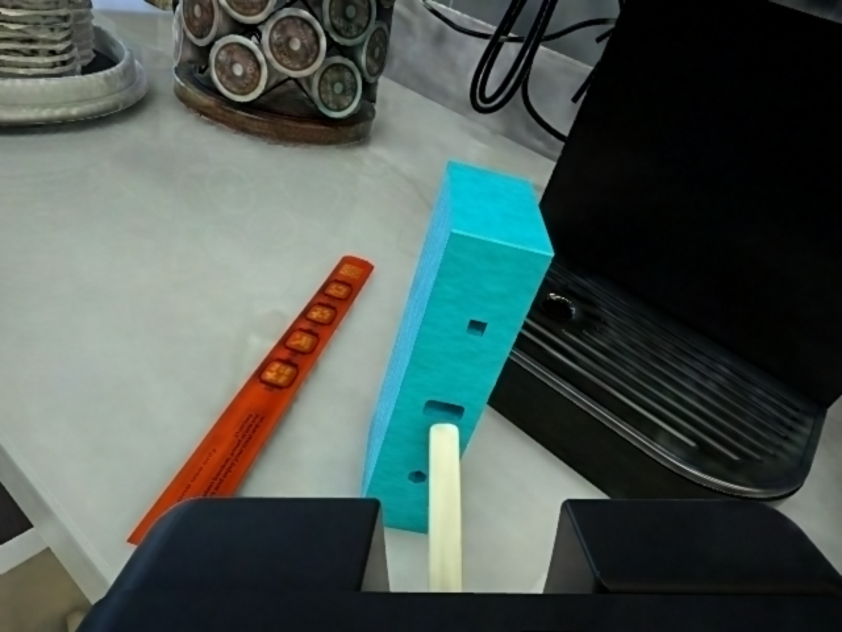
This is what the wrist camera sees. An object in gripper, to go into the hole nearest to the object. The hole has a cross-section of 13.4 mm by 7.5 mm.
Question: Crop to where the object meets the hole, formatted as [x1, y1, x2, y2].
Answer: [380, 380, 540, 540]
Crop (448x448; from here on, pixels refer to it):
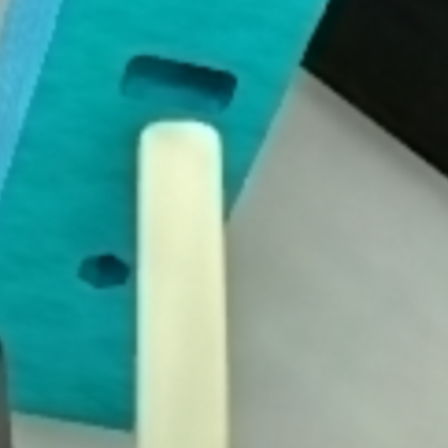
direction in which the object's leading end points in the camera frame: [0.01, -0.80, 0.59]
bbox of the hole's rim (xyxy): [120, 55, 236, 114]
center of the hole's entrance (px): (178, 85)

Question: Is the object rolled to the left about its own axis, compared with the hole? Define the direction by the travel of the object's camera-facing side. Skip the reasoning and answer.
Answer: yes

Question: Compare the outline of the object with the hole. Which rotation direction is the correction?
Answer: Clockwise
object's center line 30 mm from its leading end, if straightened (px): (182, 349)
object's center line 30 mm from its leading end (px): (182, 391)
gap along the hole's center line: 7 mm
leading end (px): (179, 125)

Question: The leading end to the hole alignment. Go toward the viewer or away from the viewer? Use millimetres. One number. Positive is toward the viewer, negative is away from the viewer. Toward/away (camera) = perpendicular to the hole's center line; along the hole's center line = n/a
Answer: 0

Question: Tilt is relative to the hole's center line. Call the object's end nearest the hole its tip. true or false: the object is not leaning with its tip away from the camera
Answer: true

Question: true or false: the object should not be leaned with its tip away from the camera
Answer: false

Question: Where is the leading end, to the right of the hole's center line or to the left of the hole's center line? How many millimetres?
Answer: 0 mm

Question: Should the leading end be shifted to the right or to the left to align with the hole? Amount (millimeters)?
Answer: 0 mm
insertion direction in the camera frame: [0.02, -0.59, 0.81]
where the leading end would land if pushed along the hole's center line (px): (179, 83)
